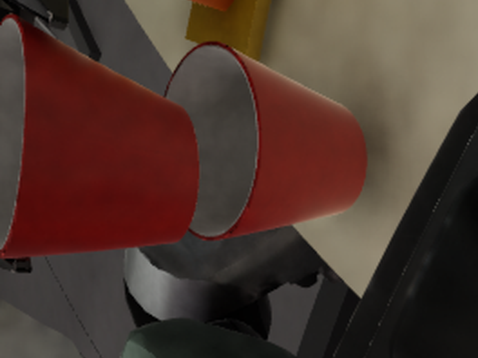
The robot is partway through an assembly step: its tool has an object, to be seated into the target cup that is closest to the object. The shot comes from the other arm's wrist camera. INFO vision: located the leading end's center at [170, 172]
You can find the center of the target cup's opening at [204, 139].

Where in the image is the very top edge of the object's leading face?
[175, 102]
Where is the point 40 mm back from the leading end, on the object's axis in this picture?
[32, 143]
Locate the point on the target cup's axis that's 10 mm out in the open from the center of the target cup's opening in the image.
[176, 134]
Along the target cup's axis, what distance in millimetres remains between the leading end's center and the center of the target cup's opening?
15.7 mm
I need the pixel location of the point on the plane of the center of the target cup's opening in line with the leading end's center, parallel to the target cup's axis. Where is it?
[217, 178]
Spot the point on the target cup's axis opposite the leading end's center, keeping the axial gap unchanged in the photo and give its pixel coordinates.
[159, 131]
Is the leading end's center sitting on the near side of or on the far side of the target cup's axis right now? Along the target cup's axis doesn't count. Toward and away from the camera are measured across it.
near side
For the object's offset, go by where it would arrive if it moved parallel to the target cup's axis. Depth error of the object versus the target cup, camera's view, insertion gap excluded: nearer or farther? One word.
nearer
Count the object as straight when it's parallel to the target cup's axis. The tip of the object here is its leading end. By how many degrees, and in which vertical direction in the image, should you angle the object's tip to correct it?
2° up
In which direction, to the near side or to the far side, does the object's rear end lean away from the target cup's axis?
far side
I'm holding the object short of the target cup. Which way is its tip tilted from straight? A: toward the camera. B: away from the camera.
A
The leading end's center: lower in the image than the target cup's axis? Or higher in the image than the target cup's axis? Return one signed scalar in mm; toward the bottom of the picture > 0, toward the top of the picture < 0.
9.8
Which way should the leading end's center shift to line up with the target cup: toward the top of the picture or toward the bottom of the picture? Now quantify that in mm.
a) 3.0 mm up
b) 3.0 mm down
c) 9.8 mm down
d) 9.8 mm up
d
